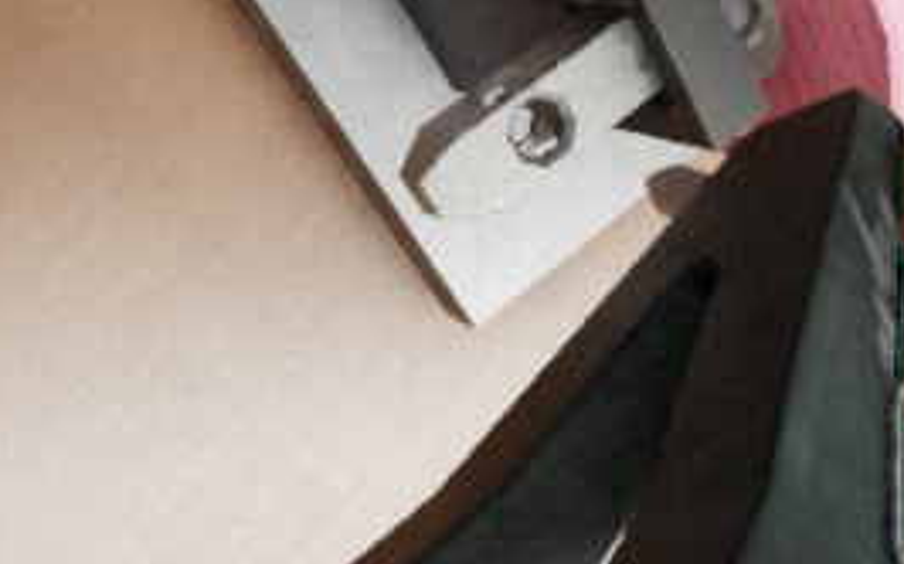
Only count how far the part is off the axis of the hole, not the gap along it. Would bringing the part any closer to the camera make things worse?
No

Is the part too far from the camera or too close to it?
Too far from the camera, by 0.8 mm.

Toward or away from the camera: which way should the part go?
Toward the camera

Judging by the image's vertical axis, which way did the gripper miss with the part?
Down

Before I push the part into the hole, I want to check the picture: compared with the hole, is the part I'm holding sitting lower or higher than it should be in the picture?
lower

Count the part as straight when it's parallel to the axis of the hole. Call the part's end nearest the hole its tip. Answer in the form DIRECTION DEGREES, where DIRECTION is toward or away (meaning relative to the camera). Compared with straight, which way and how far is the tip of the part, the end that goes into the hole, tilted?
away 12

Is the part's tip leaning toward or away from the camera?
It's leaning away from the camera.

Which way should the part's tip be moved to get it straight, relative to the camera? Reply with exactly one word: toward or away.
toward
